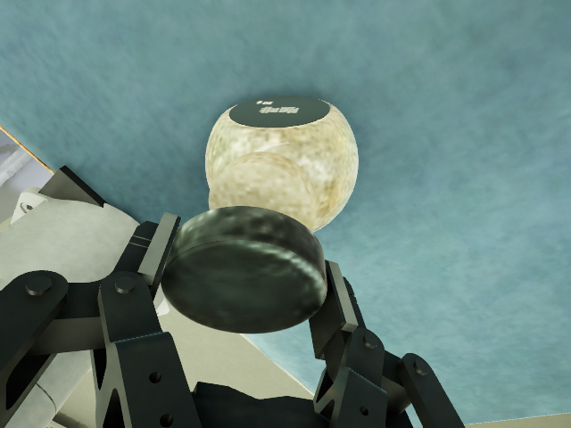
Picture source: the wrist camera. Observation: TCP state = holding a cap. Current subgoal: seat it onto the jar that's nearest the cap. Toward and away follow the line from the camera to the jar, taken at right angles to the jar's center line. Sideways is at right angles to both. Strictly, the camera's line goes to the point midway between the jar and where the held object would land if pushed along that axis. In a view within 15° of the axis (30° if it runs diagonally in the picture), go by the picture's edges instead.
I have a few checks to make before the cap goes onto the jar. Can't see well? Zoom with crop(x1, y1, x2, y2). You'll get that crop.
crop(130, 110, 380, 360)
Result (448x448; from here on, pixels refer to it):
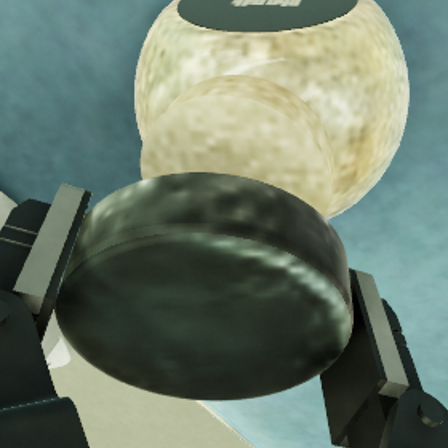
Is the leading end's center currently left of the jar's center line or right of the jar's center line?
right
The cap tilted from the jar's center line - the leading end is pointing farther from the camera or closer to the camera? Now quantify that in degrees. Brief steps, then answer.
Leading end at (211, 272)
10 mm back along its center line: (207, 307)
If it were straight, that would be at (199, 302)
The difference has a component of 2.0 px farther from the camera
At about 2.97 px/mm, that's 2.0 / 2.97 = 0.7 mm
Its tail end leans asin(0.7 / 10) = 4° that way, so its leading end points closer to the camera
Answer: closer, 4°
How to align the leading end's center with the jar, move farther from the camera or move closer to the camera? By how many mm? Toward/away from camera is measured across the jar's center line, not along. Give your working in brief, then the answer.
Leading end at (211, 272), jar at (233, 183)
Gap along the axis ≈ 31.2 mm
Pushed straight on, it lands at (242, 197)
Its miss has a component of 9.1 px farther from the camera
Scale that way ≈ 2.82 px/mm
Offset = 9.1 / 2.82 = 3.2 mm
Answer: closer, 3.2 mm
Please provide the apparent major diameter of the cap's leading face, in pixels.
275 px
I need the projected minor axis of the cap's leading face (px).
175 px
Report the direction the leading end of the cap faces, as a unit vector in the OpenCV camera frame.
[0.00, -0.68, 0.73]
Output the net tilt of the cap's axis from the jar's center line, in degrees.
13°
